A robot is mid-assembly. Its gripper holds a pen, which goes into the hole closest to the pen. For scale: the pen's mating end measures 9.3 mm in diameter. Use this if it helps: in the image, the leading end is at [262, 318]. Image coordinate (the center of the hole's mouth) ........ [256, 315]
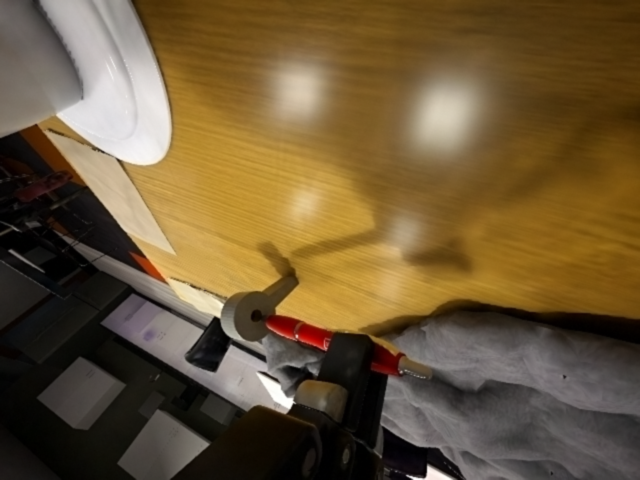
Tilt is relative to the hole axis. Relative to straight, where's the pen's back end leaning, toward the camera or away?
It's leaning toward the camera.

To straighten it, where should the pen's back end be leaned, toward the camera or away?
It should be leaned away from the camera.

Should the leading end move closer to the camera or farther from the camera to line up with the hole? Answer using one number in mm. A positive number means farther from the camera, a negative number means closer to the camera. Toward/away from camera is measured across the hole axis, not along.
2.0

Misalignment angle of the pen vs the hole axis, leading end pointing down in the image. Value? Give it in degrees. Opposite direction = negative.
-6.5

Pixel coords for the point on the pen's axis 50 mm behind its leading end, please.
[299, 330]

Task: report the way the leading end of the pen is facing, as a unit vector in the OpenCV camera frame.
[-0.68, 0.07, 0.73]

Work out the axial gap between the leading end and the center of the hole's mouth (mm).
11.9 mm

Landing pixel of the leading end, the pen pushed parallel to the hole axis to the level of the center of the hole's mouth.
[254, 317]

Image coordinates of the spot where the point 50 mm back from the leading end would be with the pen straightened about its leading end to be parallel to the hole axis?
[304, 322]
